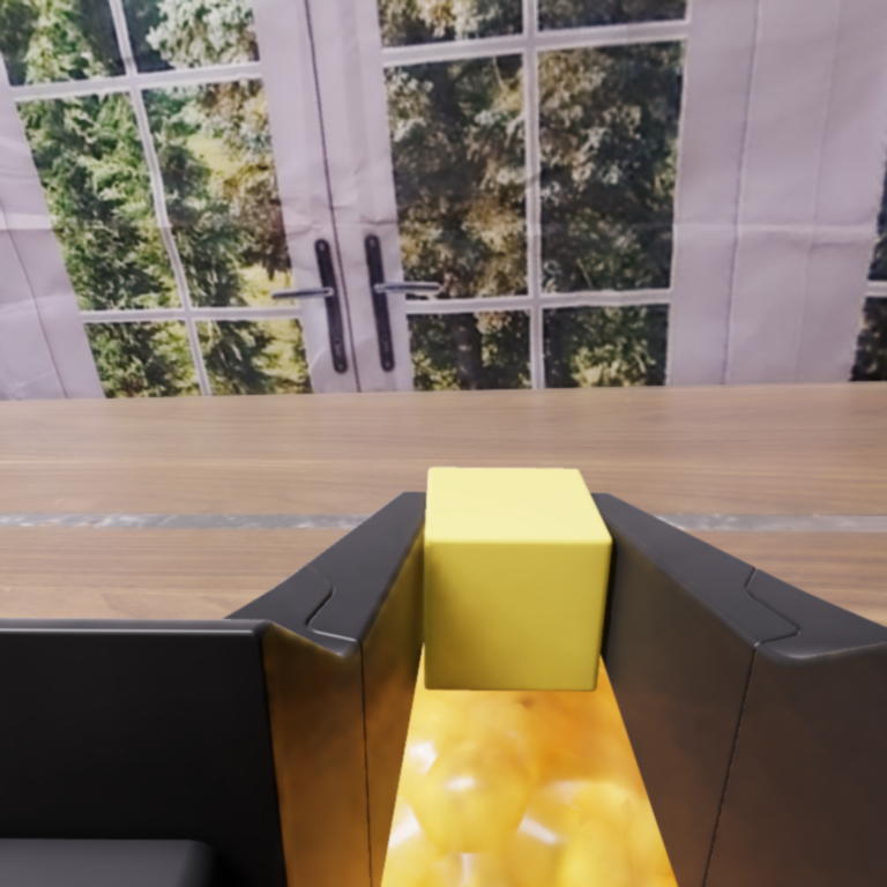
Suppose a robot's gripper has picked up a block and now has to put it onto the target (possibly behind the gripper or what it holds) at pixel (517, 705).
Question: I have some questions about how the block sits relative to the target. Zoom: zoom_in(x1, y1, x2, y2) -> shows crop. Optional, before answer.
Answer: zoom_in(310, 320, 770, 780)
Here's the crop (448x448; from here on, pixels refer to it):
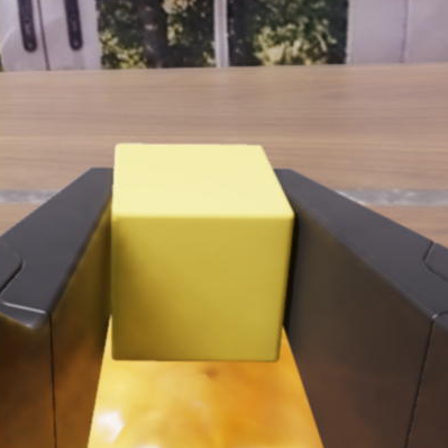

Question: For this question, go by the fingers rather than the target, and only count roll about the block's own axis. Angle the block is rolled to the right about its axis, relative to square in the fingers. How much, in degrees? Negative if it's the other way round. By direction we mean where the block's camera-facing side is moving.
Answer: 0

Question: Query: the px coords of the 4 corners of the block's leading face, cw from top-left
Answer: (115,269), (251,270), (279,364), (111,362)

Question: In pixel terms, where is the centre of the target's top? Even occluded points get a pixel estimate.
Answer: (201,375)

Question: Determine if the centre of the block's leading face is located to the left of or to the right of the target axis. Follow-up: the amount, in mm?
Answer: left, 1.7 mm

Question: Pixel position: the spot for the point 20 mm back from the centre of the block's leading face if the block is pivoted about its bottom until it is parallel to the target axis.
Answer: (183,203)

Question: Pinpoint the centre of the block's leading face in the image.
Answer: (188,311)

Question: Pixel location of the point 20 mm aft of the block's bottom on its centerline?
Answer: (194,201)

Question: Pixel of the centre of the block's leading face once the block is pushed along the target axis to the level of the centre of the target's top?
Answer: (192,390)

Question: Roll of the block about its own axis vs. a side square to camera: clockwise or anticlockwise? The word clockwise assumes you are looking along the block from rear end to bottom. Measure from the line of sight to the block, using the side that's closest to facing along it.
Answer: anticlockwise

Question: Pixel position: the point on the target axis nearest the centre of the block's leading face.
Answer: (198,298)

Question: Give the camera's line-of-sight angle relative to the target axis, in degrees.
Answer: 47°

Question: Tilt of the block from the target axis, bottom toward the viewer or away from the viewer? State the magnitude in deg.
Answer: toward, 2°

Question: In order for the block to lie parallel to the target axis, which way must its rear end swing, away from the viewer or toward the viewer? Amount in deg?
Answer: toward, 2°

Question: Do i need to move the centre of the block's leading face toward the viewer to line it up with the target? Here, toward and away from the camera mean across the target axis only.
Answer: no

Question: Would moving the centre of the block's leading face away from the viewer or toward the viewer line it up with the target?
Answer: away

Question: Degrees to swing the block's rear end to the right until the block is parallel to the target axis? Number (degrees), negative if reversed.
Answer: -5

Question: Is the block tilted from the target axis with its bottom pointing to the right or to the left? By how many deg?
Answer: left, 5°
